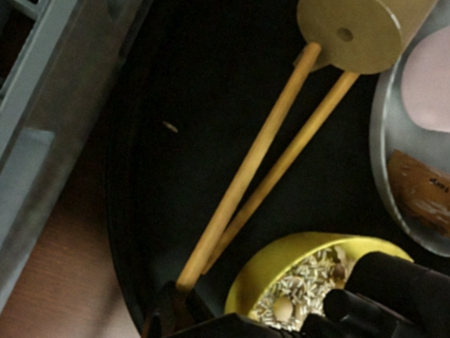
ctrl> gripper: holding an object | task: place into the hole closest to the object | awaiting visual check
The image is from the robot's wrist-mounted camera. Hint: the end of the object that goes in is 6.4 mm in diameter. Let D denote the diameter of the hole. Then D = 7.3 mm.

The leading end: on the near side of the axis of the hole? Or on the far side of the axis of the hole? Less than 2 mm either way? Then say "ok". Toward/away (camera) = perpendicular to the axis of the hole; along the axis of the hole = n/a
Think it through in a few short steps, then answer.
Leading end at [316, 44], hole at [344, 34]
Gap along the axis ≈ 6.7 mm
Pushed straight in, it lands at [325, 31]
Its miss has a component of 8.6 px to the far side
Scale that way ≈ 1.61 px/mm
Offset = 8.6 / 1.61 = 5.3 mm
Answer: far side

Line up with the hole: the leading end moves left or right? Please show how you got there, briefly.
Leading end at [316, 44], hole at [344, 34]
Gap along the axis ≈ 6.7 mm
Pushed straight in, it lands at [325, 31]
Its miss has a component of 18.2 px left
Scale that way ≈ 2.42 px/mm
Offset = 18.2 / 2.42 = 7.5 mm
Answer: right

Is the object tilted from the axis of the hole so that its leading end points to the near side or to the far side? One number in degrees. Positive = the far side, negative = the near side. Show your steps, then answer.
If it were straight, the object would be seen about 59° from end-on
It's seen about 65° from end-on
Its rear end leans 65 - 59 = 6° to the far side, so its leading end points to the near side
Answer: -6

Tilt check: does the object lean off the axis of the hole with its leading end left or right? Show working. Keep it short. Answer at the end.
Leading end at [316, 44]
50 mm back along its center line: [258, 150]
If it were straight, that would be at [249, 143]
The difference has a component of 10.9 px right
At about 2.33 px/mm, that's 10.9 / 2.33 = 4.7 mm
Its rear end leans asin(4.7 / 50) = 5° that way, so its leading end points left
Answer: left

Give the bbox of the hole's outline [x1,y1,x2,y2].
[336, 27, 353, 41]

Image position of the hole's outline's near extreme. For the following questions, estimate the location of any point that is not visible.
[348, 29]

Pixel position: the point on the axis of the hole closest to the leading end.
[335, 48]
